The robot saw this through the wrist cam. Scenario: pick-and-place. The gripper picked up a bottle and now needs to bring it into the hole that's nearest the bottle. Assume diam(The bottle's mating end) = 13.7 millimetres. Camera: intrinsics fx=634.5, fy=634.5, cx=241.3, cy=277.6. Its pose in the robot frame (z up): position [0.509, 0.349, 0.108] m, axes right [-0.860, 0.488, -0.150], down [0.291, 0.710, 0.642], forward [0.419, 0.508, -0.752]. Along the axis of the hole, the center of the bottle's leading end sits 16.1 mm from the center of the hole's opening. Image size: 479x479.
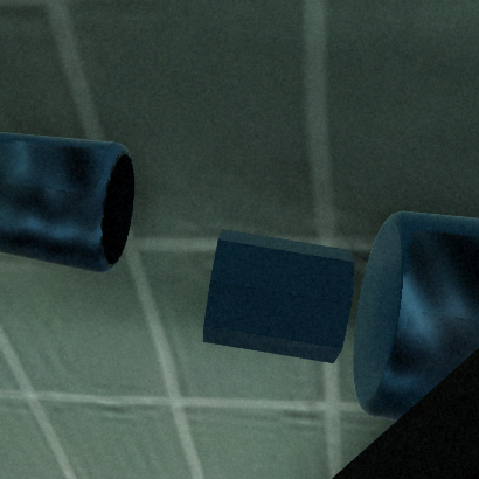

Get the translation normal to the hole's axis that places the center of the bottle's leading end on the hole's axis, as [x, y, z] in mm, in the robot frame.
[0.3, 0.2, -13.5]
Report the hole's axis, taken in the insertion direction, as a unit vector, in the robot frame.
[0.83, -0.56, 0.01]
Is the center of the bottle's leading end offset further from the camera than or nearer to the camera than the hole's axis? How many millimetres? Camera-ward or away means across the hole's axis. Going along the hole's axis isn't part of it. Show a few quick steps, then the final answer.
Leading end at (212, 285), hole at (119, 210)
Gap along the axis ≈ 16.1 mm
Pushed straight in, it lands at (89, 266)
Its miss has a component of 21.2 px nearer to the camera
Scale that way ≈ 1.98 px/mm
Offset = 21.2 / 1.98 = 10.7 mm
So: 10.7 mm nearer
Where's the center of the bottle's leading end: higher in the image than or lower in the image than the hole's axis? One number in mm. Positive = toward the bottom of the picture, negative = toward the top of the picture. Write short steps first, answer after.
Leading end at (212, 285), hole at (119, 210)
Gap along the axis ≈ 16.1 mm
Pushed straight in, it lands at (89, 266)
Its miss has a component of 60.0 px toward the bottom of the picture
Scale that way ≈ 7.27 px/mm
Offset = 60.0 / 7.27 = 8.3 mm
So: 8.3
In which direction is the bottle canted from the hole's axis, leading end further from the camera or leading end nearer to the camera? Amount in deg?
3 degrees nearer
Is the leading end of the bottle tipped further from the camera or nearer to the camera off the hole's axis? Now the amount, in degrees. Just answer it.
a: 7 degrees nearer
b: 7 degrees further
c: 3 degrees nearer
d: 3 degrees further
c
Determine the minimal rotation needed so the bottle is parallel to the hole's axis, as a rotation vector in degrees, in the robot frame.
[1, 2, 2]
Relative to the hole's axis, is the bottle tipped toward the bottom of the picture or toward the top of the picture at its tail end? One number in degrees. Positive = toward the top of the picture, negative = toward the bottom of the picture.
0
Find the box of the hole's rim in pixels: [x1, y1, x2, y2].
[102, 154, 133, 264]
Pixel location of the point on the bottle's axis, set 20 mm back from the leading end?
(366, 309)
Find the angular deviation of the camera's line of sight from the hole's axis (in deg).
75
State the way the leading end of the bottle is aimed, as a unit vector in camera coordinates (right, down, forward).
[-0.99, -0.16, 0.00]
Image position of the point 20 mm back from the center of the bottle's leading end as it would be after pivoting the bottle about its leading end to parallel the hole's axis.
(367, 309)
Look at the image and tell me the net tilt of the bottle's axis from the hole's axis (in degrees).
3
